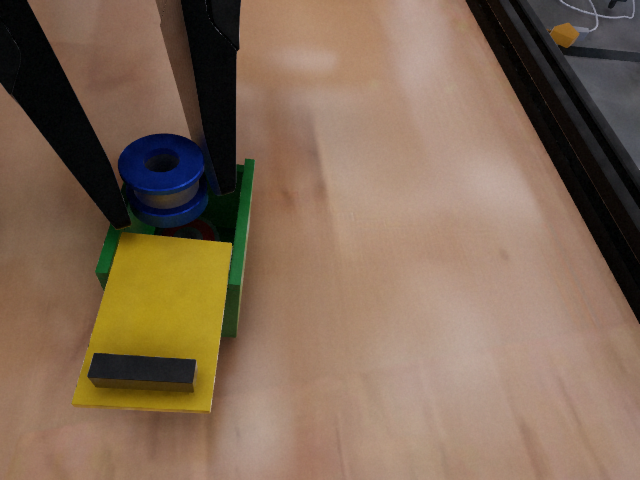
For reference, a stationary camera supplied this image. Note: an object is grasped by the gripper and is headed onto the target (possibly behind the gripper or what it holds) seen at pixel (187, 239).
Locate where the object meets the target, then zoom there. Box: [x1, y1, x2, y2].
[60, 130, 250, 320]
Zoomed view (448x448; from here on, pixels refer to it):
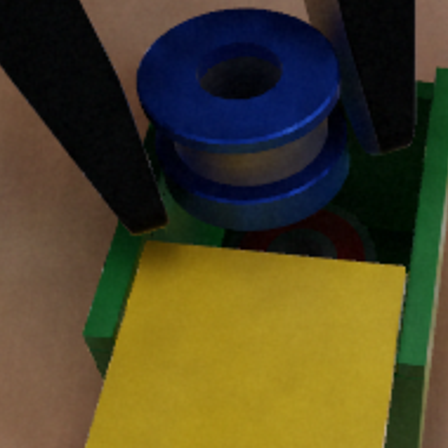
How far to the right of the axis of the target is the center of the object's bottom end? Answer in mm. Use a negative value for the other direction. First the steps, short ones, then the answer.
Bottom at (258, 163), target at (301, 257)
Gap along the axis ≈ 21.1 mm
Pushed straight on, it lands at (273, 264)
Its miss has a component of 28.3 px to the left
Scale that way ≈ 8.1 px/mm
Offset = 28.3 / 8.1 = 3.5 mm
Final answer: -3.5
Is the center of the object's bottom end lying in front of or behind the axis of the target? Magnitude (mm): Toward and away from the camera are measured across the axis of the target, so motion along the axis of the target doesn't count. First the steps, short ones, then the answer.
Bottom at (258, 163), target at (301, 257)
Gap along the axis ≈ 21.1 mm
Pushed straight on, it lands at (273, 264)
Its miss has a component of 3.8 px toward the viewer
Scale that way ≈ 6.51 px/mm
Offset = 3.8 / 6.51 = 0.6 mm
Final answer: In front, 0.6 mm
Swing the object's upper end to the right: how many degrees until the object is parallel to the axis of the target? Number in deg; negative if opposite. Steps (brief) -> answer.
Bottom at (258, 163)
10 mm back along its center line: (245, 98)
If it were straight, that would be at (250, 104)
The difference has a component of 4.0 px to the left
At about 10.01 px/mm, that's 4.0 / 10.01 = 0.4 mm
Its upper end leans asin(0.4 / 10) = 2° that way, so its bottom points to the right
Final answer: 2
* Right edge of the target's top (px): (376, 248)
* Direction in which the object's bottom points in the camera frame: [-0.12, 0.60, 0.79]
